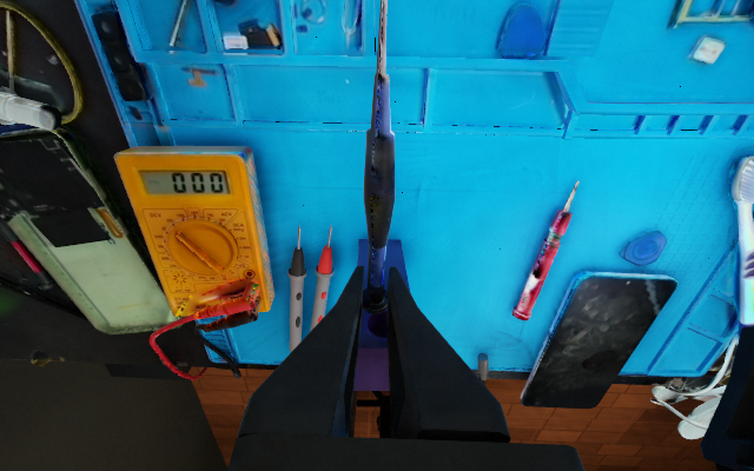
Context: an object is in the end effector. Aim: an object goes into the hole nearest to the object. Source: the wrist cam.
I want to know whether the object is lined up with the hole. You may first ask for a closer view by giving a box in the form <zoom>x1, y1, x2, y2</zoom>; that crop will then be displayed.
<zoom>290, 180, 470, 360</zoom>
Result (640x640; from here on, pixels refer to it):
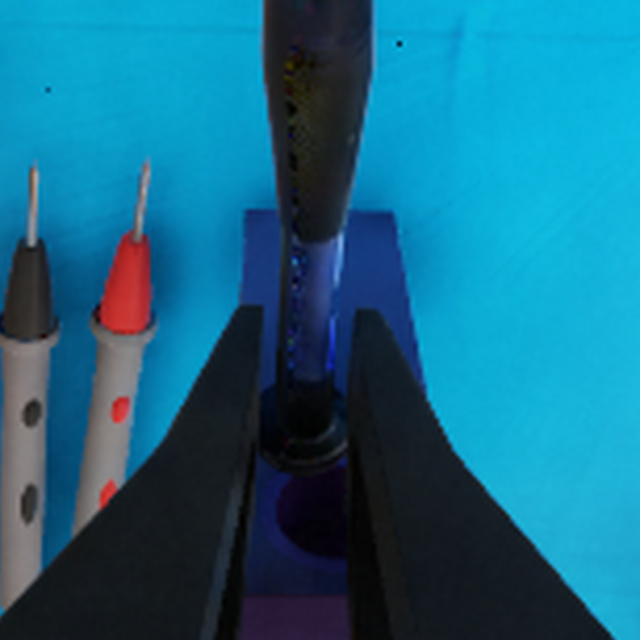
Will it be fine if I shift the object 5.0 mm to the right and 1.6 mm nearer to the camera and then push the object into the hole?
Not yet. Tilt the object's tail end 11° further from the camera, pivoting on its leading end. Then make that move, and guide it straight in.
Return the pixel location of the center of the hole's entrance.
x=335, y=509
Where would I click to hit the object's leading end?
x=302, y=436
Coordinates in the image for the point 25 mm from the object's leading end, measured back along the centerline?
x=306, y=306
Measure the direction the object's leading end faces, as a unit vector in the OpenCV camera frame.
[-0.03, 0.76, 0.65]
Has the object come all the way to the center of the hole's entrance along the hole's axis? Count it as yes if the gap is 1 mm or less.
no
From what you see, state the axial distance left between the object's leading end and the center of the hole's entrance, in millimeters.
11.4
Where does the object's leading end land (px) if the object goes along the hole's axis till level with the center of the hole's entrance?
x=299, y=499
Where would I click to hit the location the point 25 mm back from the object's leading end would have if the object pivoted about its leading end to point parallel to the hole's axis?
x=307, y=280
